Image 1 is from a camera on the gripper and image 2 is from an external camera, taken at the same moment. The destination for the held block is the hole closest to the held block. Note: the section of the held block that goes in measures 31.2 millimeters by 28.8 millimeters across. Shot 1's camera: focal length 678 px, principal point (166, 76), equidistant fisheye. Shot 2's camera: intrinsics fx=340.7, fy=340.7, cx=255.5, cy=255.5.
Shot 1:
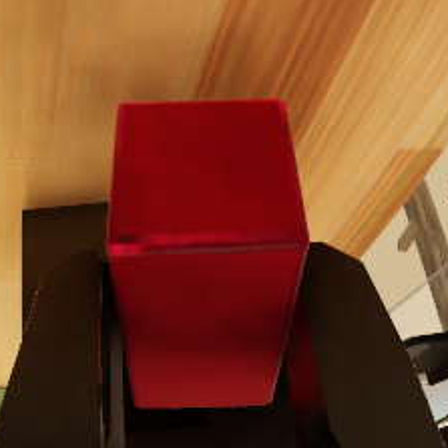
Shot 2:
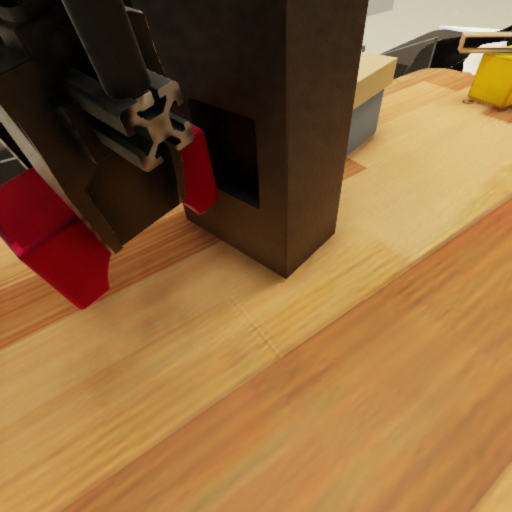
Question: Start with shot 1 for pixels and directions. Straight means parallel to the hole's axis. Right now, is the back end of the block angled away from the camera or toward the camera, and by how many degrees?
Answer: Away from the camera, 8 degrees

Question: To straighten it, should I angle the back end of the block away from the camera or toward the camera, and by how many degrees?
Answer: Toward the camera, 8 degrees

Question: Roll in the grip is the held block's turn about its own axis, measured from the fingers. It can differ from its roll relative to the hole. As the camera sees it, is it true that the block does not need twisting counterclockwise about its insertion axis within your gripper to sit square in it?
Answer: No

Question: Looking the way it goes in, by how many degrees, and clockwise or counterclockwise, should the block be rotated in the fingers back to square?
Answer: It should be rotated 2° counterclockwise back to square.

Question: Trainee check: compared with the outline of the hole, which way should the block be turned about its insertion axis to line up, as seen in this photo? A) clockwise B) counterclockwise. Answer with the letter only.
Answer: B

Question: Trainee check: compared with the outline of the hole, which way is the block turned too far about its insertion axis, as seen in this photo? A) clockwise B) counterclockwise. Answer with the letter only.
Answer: A

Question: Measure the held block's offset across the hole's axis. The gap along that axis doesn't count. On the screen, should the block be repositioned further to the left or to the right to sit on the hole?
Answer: It should be repositioned further to the left.

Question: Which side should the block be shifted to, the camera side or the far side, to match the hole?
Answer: The camera side, 1.2 mm.

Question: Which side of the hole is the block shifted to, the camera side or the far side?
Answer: The far side, 1.2 mm.

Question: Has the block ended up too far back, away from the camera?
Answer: Yes
